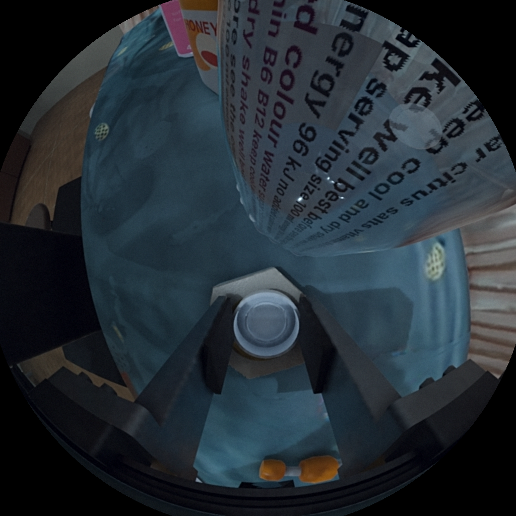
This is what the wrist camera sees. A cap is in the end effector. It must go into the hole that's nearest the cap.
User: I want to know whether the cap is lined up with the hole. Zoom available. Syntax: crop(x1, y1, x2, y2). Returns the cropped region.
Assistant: crop(200, 280, 340, 420)
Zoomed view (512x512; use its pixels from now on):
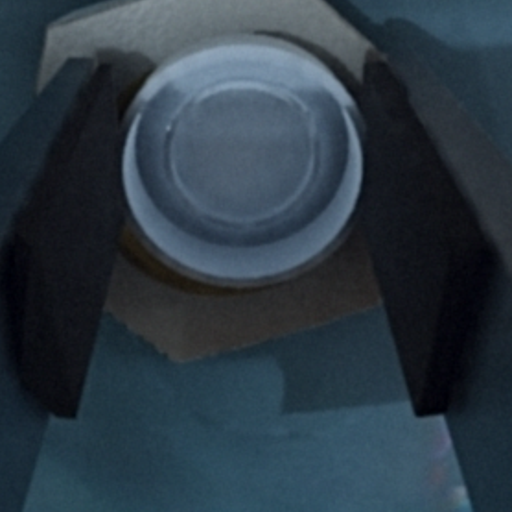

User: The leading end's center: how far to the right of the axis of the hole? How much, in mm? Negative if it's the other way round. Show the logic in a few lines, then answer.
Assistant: Leading end at [241, 146], hole at [221, 181]
Gap along the axis ≈ 0.6 mm
Pushed straight in, it lands at [241, 145]
Its miss has a component of 22.6 px right
Scale that way ≈ 6.75 px/mm
Offset = 22.6 / 6.75 = 3.3 mm
Answer: +3.3

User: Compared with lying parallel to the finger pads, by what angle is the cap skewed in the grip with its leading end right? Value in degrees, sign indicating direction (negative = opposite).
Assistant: 0

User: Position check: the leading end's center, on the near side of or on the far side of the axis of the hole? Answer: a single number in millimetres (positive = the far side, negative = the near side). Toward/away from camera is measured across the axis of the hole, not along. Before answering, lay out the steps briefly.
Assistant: Leading end at [241, 146], hole at [221, 181]
Gap along the axis ≈ 0.6 mm
Pushed straight in, it lands at [241, 145]
Its miss has a component of 34.8 px to the near side
Scale that way ≈ 6.27 px/mm
Offset = 34.8 / 6.27 = 5.6 mm
Answer: -5.6
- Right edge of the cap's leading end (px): [357, 137]
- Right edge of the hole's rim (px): [343, 171]
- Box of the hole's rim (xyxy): [99, 62, 342, 287]
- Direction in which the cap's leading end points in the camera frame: [0.03, 0.04, 1.00]
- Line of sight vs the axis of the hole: 20°
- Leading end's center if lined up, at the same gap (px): [221, 183]
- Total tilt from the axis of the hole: 2°
